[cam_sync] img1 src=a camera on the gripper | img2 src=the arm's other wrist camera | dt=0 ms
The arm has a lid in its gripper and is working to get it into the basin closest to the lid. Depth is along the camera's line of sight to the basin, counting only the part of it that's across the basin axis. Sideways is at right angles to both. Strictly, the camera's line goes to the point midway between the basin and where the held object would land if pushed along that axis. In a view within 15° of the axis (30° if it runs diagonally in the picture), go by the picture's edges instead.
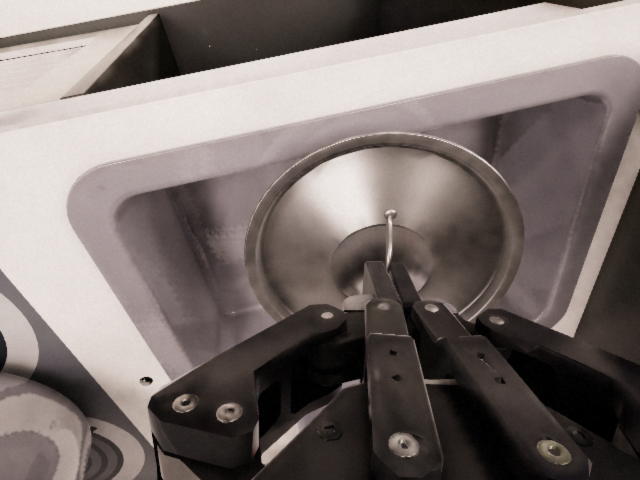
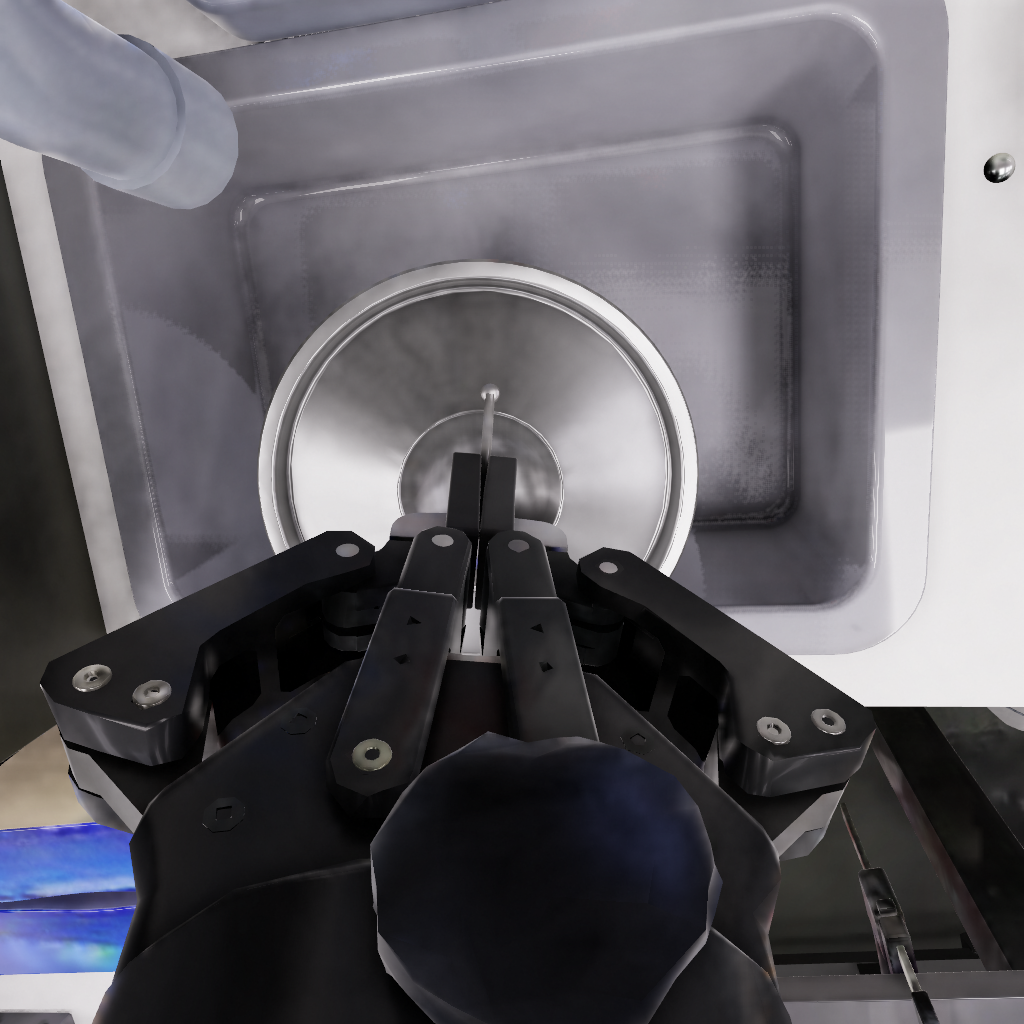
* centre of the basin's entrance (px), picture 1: [379, 278]
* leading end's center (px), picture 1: [379, 254]
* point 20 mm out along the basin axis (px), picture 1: [391, 304]
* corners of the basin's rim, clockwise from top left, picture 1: [97, 202], [618, 87], [545, 323], [215, 409]
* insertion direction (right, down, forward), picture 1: [-0.19, -0.58, 0.79]
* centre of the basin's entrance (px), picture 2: [469, 364]
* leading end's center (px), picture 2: [480, 483]
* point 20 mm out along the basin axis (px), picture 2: [452, 368]
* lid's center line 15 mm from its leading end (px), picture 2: [481, 498]
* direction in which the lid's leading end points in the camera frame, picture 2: [-0.04, -0.29, 0.96]
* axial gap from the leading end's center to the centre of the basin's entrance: 17.9 mm
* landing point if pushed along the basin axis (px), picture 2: [493, 471]
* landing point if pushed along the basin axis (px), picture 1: [368, 232]
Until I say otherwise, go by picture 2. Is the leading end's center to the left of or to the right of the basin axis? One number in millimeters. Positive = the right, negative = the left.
7.1
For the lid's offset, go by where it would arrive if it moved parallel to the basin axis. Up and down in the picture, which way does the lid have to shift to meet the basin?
Up
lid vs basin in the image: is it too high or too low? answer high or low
low
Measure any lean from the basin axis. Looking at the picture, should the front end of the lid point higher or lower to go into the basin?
lower
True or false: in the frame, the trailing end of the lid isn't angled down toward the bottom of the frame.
False
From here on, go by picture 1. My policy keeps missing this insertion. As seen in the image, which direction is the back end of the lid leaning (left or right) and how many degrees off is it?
Left, 10 degrees
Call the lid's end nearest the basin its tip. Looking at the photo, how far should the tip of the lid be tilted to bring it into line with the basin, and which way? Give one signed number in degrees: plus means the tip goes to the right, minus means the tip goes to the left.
-10°
